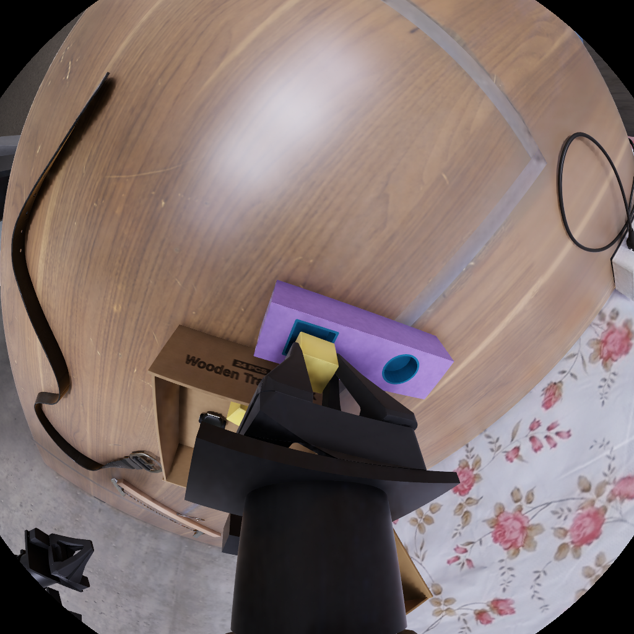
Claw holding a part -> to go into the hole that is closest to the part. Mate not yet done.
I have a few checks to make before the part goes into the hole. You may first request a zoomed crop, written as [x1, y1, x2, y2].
[270, 300, 380, 410]
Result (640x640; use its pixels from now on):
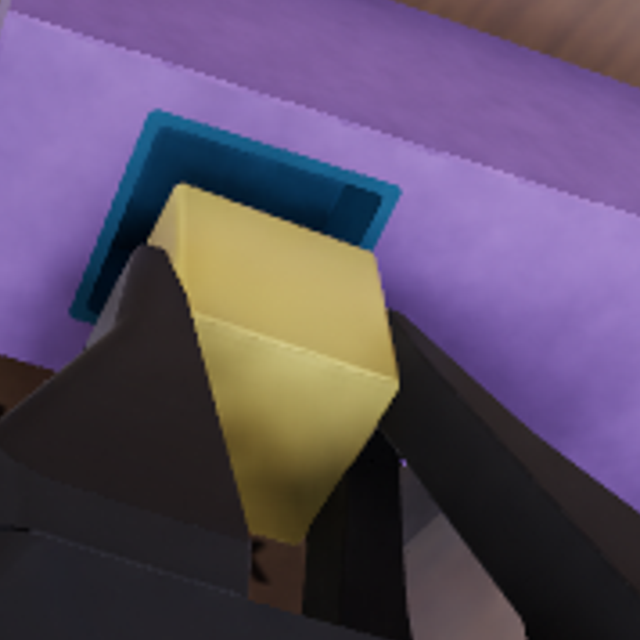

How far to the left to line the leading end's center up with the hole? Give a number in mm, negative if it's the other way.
0

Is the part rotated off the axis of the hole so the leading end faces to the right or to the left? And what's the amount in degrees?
Left, 1 degree

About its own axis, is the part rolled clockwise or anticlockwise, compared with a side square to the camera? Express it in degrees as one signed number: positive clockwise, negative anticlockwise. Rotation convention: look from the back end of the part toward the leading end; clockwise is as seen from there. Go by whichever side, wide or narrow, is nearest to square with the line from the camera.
27

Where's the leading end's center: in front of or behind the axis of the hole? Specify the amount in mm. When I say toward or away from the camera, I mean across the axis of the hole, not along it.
Behind, 4 mm

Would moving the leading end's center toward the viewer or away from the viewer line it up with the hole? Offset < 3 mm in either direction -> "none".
Toward

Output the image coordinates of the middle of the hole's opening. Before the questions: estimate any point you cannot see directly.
(231, 254)

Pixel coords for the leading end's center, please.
(233, 299)

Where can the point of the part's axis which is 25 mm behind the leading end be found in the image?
(242, 435)

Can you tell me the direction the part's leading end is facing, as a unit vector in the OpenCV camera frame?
[-0.06, -0.47, 0.88]

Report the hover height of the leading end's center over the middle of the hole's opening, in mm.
4 mm

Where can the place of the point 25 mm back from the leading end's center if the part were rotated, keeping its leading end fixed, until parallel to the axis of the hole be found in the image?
(239, 438)

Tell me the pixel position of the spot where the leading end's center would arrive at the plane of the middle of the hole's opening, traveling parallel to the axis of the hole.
(233, 281)
